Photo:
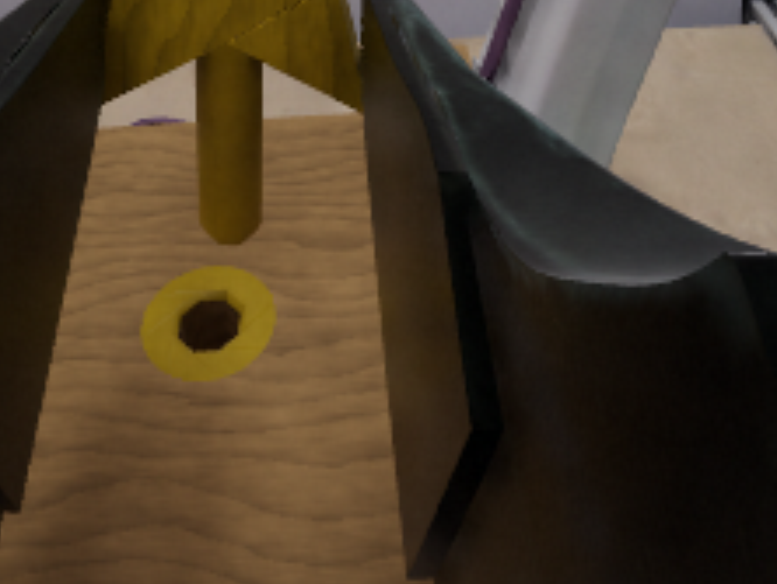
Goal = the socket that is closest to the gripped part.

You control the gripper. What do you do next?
Tilt the gripped part's top 5° left and 5° to the far side, pivoting on its leading end. Shift the gripped part 6 mm left and 7 mm to the far side. Then guide it straight in.
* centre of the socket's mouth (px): (208, 320)
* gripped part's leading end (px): (231, 226)
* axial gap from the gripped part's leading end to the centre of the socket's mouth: 26 mm
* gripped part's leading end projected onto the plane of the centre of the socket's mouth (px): (247, 347)
